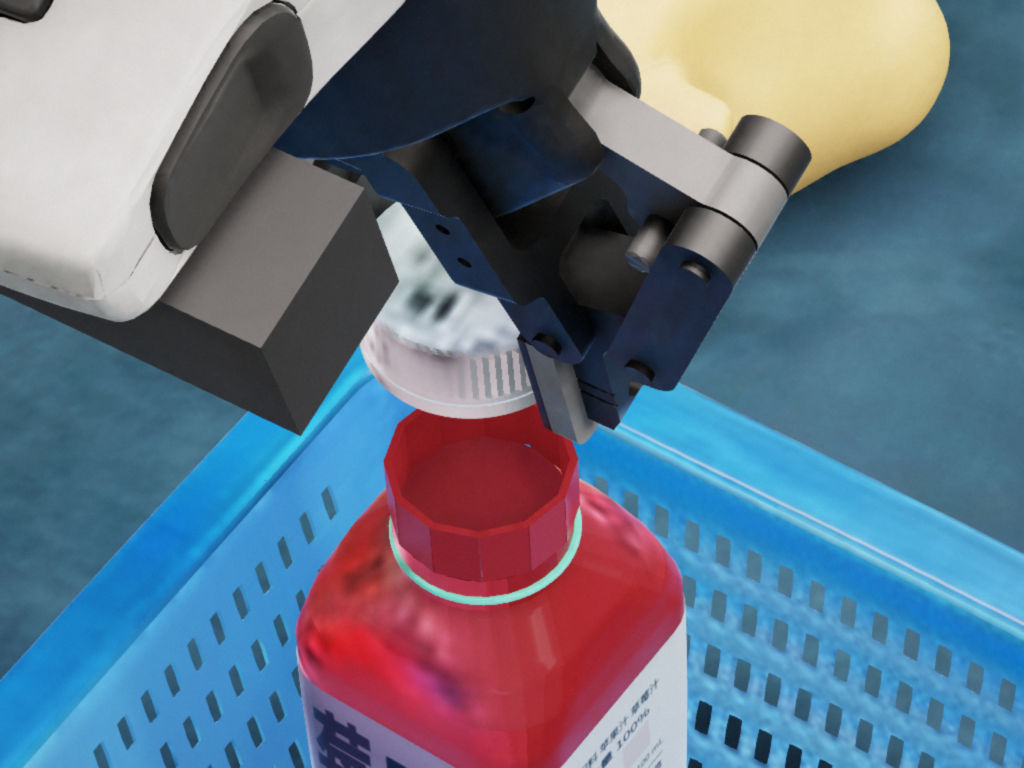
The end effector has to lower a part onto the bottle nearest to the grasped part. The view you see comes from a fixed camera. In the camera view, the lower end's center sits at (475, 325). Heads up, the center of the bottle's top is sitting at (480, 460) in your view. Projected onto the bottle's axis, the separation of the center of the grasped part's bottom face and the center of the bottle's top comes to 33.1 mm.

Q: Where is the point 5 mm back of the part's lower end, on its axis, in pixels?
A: (473, 307)
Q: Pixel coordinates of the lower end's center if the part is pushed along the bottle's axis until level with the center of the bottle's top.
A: (483, 445)
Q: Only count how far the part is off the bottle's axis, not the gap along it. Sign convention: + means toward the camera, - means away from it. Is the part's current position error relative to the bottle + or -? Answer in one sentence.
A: The error is -.
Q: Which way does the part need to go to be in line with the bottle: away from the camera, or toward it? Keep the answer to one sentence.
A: It needs to go toward the camera.
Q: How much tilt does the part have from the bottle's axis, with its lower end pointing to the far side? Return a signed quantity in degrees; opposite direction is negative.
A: 2
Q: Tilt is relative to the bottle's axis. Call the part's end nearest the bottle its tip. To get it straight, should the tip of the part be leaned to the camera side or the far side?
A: Lean it 2° to the camera side.
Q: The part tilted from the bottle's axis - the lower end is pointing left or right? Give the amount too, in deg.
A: 1° right
